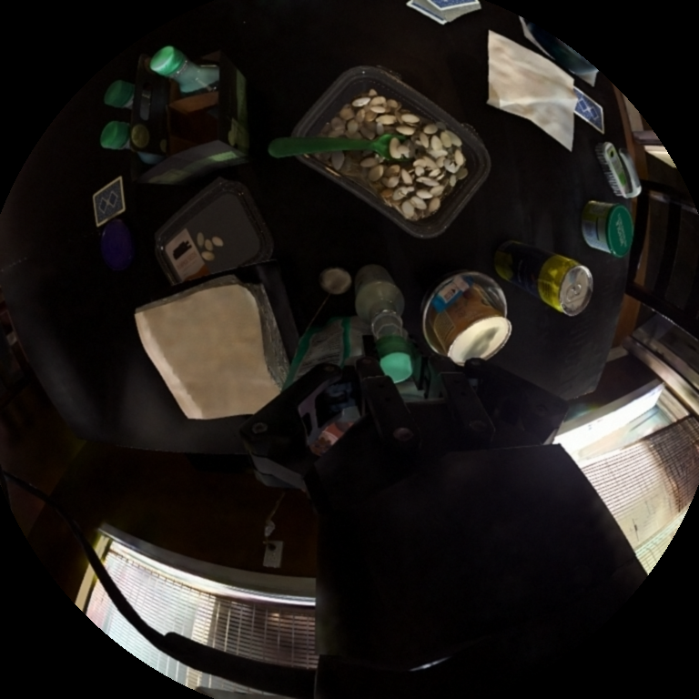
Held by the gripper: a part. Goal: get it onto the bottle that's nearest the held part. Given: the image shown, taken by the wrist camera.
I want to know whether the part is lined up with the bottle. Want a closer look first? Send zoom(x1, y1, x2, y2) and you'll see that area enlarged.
zoom(330, 300, 430, 400)
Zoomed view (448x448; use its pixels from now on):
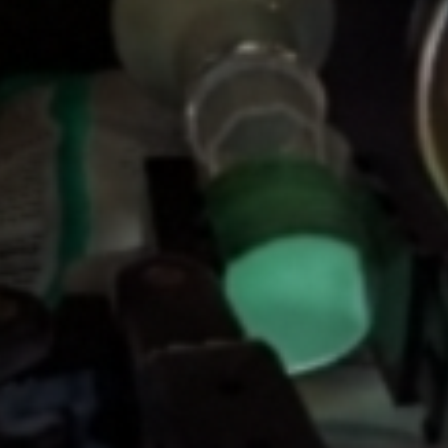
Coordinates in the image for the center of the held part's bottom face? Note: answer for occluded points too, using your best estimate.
(270, 225)
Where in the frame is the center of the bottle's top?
(267, 159)
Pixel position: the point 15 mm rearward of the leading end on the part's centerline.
(288, 288)
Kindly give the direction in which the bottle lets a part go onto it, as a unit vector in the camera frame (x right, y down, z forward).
[0.00, -0.50, 0.87]
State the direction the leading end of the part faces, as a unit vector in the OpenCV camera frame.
[-0.03, -0.56, 0.83]
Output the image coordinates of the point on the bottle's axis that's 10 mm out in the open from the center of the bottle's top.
(276, 187)
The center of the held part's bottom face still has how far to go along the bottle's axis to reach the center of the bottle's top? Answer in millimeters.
25.5 mm
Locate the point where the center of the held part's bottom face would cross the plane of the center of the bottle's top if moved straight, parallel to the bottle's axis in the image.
(249, 148)
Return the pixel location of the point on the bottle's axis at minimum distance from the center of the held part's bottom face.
(290, 237)
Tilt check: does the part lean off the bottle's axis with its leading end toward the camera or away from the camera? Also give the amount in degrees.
toward, 5°
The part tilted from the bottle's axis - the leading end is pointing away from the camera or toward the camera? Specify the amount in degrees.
toward, 5°
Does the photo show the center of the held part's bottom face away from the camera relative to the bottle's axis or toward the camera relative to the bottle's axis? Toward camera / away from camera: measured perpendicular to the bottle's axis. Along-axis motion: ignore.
toward
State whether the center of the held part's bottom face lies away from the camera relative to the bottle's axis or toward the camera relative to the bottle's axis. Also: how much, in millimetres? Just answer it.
toward, 2.9 mm
